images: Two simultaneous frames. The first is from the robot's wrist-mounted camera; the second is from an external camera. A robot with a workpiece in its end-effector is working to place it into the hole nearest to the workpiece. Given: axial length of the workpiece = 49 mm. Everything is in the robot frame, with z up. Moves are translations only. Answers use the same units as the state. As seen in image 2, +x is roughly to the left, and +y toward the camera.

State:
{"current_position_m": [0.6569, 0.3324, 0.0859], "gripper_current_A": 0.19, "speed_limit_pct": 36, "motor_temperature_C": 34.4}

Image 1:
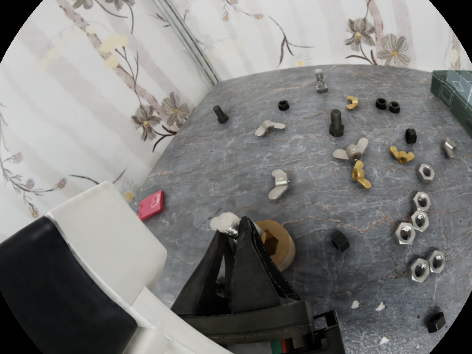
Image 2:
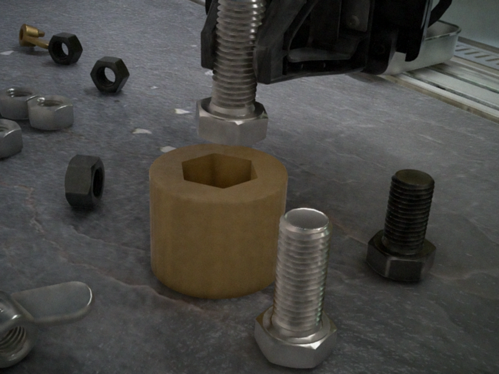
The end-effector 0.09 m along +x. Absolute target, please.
[0.7469, 0.3324, 0.0859]

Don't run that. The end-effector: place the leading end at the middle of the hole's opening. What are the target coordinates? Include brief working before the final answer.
Now at [0.6569, 0.3324, 0.0859]
Move by [0.0038, -0.0032, -0.0166]
x: 0.6569 + 0.0038 = 0.6607
y: 0.3324 - 0.0032 = 0.3292
z: 0.0859 - 0.0166 = 0.0693
Final answer: [0.6607, 0.3292, 0.0693]

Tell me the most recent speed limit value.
36%
